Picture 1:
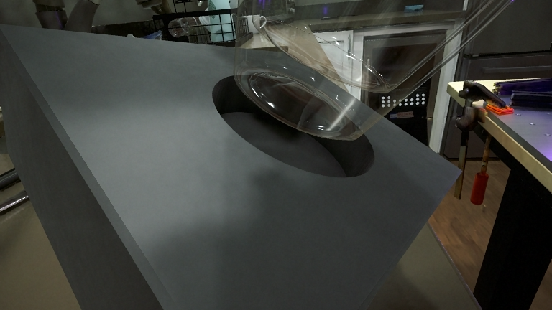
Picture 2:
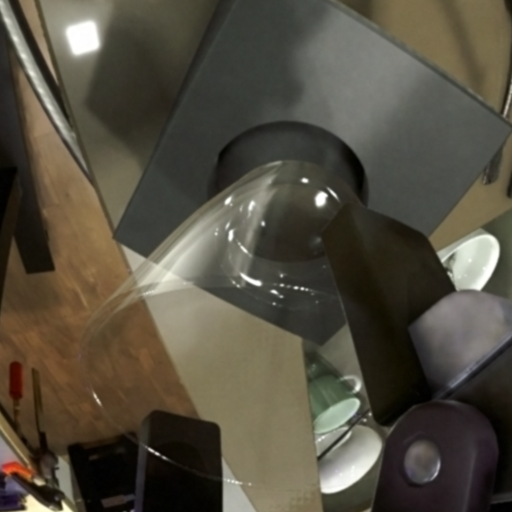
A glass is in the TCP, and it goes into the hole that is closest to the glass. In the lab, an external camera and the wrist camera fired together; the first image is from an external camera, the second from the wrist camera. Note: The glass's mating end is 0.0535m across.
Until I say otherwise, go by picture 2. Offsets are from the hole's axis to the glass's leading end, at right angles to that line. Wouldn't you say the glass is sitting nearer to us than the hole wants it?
No

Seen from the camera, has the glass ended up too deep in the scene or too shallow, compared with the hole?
Too deep

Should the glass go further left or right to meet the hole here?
left

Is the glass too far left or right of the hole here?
right
